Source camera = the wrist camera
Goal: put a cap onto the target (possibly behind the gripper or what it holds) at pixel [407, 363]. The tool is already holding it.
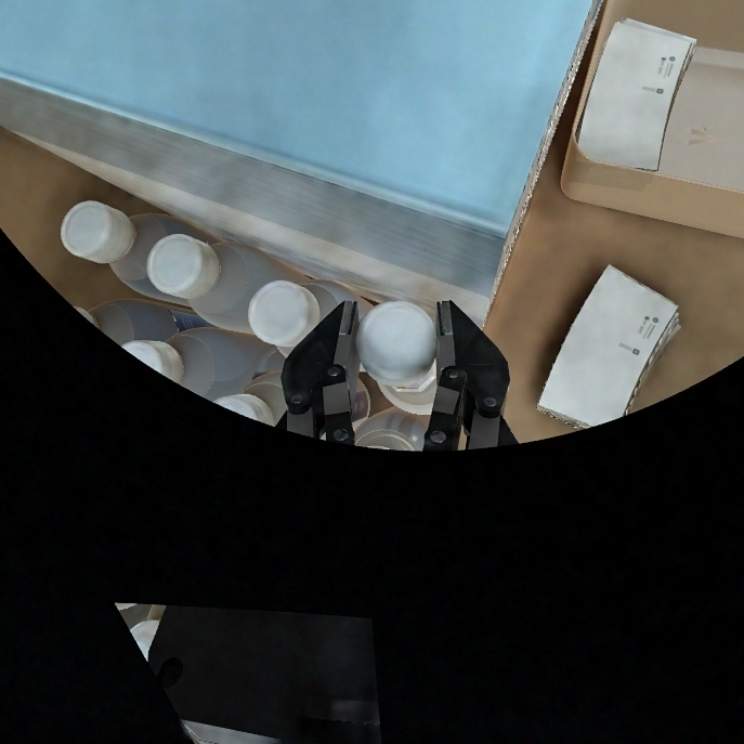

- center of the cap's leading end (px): (397, 347)
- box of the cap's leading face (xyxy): [358, 310, 436, 386]
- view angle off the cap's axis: 12 degrees
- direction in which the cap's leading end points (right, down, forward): [0.07, 0.31, 0.95]
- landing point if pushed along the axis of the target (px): (403, 349)
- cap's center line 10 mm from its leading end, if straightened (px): (393, 346)
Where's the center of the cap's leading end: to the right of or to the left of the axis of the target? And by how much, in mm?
2 mm left
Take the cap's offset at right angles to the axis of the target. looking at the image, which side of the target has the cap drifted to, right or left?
left
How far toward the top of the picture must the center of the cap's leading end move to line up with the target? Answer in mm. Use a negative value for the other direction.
-6
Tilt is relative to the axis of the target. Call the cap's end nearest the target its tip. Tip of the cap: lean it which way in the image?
Right
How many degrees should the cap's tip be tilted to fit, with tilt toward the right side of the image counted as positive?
7°
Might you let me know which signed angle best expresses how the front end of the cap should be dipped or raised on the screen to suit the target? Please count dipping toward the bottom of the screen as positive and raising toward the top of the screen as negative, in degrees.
-9°
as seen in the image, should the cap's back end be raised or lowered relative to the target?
it should be lowered.
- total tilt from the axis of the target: 12 degrees
